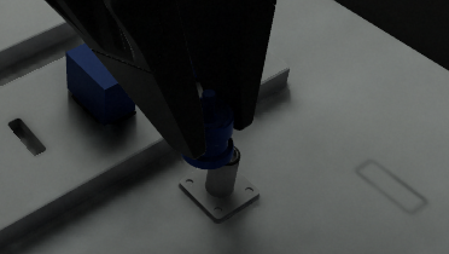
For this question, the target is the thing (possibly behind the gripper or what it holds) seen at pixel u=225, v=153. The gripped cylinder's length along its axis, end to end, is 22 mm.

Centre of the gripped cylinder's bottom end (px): [206, 151]
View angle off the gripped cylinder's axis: 43°
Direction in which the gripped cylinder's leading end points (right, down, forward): [0.11, 0.75, 0.65]
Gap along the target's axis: 2.6 mm
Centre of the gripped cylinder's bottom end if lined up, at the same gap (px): [226, 147]
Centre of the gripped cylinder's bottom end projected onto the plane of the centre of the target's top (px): [205, 157]
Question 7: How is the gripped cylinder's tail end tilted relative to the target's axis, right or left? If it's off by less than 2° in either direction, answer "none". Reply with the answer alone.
Left
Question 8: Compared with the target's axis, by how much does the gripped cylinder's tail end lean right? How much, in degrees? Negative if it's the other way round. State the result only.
-5
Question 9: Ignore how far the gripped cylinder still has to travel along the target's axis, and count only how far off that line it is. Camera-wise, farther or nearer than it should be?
Nearer
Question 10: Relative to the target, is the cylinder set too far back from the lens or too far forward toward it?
Too far forward toward the lens, 2.9 mm.
